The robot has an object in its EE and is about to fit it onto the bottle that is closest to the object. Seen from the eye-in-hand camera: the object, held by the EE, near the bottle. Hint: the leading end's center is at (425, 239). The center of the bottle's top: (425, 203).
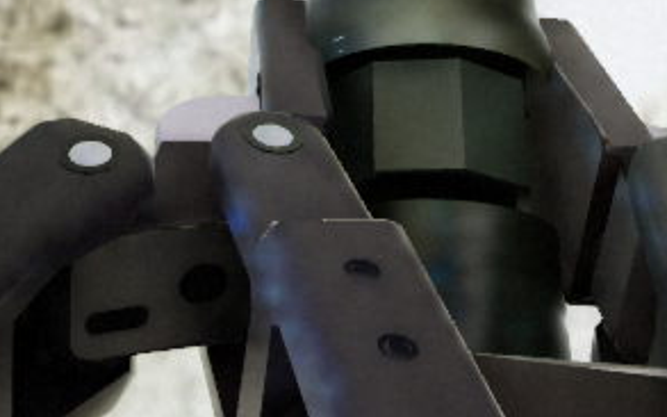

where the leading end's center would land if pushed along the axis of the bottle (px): (424, 211)
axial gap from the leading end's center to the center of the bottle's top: 3.4 mm

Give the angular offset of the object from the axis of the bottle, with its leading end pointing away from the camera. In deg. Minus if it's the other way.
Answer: -0.3
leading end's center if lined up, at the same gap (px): (426, 231)
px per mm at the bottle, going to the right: 8.5
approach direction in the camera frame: [0.06, -0.88, 0.48]
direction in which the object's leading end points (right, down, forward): [0.06, -0.88, 0.48]
